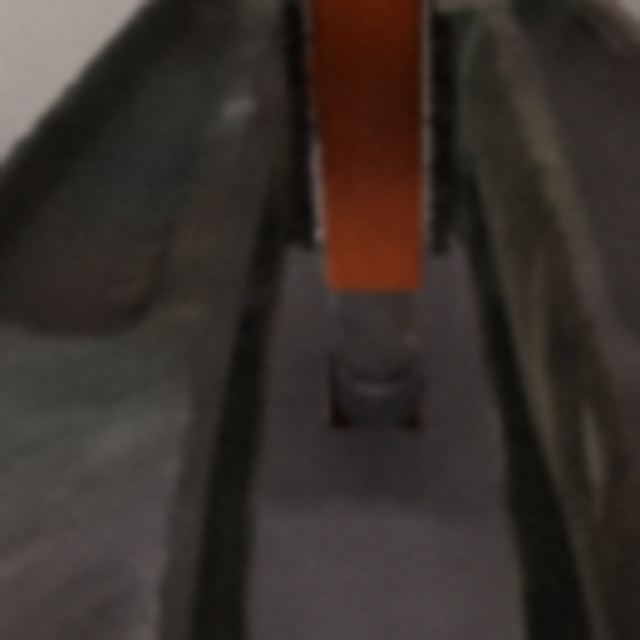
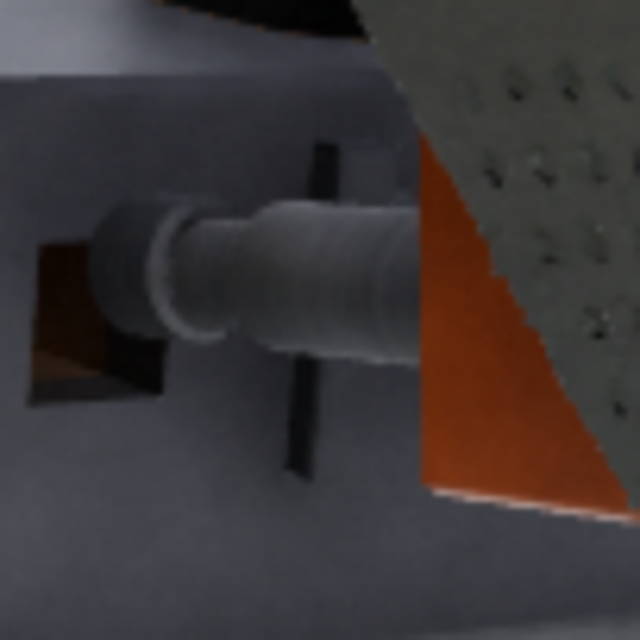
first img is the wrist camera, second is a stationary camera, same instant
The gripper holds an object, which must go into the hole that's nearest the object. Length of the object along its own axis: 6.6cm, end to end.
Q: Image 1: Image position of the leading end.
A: [378, 396]
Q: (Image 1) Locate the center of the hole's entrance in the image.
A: [374, 391]
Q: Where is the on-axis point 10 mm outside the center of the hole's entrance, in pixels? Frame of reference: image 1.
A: [374, 316]
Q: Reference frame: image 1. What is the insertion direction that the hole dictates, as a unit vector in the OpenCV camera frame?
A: [0.05, 0.86, 0.51]
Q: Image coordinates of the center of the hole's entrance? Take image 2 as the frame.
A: [101, 321]
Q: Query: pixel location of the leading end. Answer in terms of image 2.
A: [139, 263]
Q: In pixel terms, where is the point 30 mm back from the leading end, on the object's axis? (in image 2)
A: [487, 293]
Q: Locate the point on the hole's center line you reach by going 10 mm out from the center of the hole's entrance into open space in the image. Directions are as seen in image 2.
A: [203, 358]
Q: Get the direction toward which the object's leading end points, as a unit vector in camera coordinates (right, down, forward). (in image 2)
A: [-0.59, -0.08, 0.80]
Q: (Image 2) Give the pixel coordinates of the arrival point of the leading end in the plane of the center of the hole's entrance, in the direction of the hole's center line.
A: [102, 250]
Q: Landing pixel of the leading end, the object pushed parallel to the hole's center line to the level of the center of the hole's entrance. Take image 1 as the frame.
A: [378, 424]
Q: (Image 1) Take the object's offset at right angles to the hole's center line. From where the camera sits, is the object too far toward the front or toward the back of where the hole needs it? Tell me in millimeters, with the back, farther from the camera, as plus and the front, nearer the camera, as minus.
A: -4 mm
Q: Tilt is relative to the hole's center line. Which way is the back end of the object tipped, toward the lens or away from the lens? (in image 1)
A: Toward the lens
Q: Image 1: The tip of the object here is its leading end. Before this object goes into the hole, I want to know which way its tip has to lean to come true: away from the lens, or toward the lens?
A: Toward the lens
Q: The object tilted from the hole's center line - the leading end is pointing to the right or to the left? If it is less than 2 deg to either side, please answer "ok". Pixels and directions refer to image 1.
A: ok
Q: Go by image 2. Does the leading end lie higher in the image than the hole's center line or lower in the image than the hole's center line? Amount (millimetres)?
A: Higher, 4 mm
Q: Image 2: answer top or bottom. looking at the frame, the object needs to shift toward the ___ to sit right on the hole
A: bottom
